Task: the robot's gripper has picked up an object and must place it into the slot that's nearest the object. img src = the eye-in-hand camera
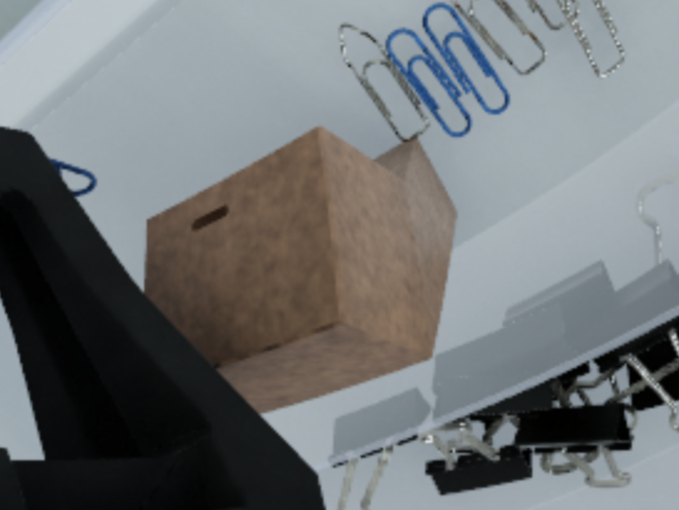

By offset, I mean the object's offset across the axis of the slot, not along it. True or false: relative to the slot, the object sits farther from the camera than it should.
True
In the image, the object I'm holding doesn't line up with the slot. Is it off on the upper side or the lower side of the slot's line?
lower
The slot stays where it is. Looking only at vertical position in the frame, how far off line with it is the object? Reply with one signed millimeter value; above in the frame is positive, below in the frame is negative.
-4.6 mm
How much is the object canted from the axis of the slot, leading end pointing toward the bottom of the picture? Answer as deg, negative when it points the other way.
-7.9
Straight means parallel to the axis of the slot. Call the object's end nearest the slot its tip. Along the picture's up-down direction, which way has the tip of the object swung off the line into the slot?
Upward
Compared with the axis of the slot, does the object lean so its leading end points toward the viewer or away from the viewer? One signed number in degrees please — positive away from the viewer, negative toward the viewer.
-6.4
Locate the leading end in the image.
[93, 188]
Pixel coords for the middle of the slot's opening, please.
[209, 218]
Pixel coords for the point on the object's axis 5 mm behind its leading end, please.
[69, 180]
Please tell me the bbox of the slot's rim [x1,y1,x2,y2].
[192, 205, 228, 230]
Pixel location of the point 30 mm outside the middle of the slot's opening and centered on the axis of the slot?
[86, 155]
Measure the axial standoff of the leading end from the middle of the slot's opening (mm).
20.2
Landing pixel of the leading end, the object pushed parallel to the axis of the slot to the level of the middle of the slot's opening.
[172, 227]
